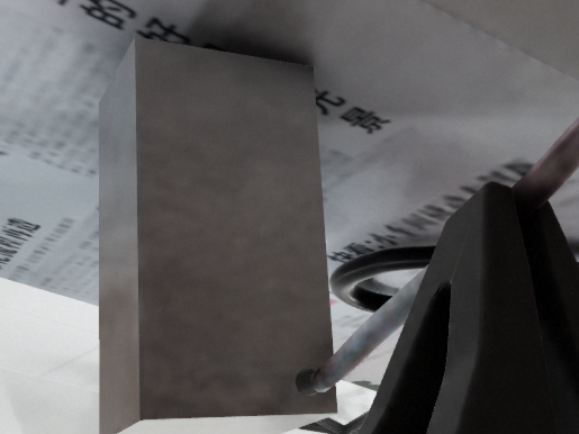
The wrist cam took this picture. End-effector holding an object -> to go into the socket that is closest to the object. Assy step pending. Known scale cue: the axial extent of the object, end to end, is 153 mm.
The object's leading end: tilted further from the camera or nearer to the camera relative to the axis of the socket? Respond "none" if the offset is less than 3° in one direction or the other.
none

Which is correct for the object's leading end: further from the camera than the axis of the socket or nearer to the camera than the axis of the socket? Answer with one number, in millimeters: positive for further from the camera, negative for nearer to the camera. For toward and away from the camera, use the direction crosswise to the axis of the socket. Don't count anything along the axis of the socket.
-0.3

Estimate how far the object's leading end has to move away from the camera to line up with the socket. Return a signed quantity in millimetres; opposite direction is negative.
0.3

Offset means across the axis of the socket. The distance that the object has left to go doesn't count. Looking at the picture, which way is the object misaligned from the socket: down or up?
Down
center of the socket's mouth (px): (308, 382)
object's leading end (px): (320, 381)
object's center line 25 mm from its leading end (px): (365, 338)
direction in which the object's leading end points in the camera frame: [-0.44, 0.43, 0.79]
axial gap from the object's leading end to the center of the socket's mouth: 6.0 mm
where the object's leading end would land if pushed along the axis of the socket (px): (308, 386)
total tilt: 9°
